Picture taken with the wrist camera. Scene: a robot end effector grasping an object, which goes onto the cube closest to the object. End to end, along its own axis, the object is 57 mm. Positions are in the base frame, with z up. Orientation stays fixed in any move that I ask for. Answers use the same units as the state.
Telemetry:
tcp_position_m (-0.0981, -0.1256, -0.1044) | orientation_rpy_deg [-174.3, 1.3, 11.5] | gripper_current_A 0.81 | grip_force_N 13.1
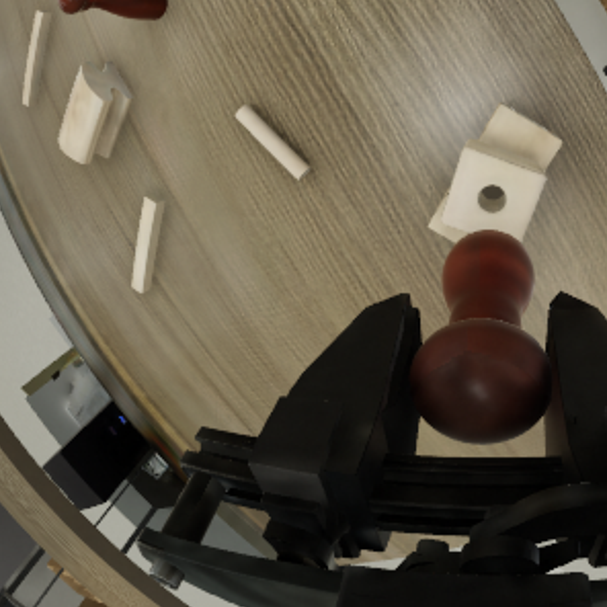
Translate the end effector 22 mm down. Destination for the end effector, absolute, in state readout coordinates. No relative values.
(-0.0981, -0.1256, -0.1264)
